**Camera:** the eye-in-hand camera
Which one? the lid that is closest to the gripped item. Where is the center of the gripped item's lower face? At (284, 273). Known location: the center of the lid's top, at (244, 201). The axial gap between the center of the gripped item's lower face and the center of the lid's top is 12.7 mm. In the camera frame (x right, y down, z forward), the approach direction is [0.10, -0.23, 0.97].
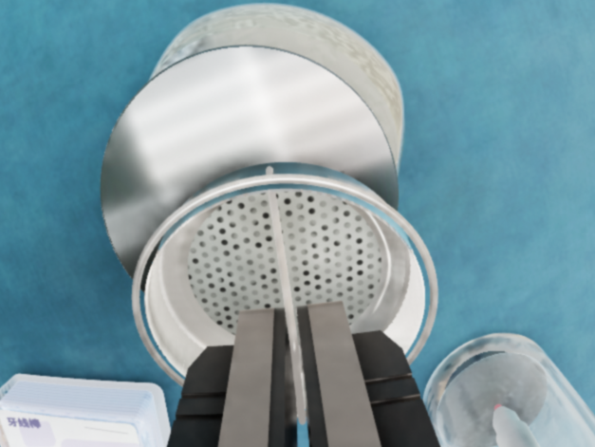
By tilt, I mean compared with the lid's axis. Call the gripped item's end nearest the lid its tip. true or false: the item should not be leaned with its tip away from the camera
false

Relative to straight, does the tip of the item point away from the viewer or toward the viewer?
toward

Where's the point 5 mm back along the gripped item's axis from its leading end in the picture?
(284, 289)

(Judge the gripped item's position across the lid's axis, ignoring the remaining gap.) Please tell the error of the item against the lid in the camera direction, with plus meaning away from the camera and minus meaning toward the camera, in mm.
+8 mm

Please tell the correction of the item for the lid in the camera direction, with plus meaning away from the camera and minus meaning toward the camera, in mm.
-8 mm

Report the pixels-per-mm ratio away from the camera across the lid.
4.7

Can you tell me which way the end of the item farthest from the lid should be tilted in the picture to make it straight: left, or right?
Left

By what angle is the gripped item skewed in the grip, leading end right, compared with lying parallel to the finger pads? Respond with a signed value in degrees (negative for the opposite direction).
1.5

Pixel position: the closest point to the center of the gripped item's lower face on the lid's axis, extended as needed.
(236, 217)

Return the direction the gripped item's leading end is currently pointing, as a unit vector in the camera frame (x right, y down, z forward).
[0.05, -0.44, 0.90]
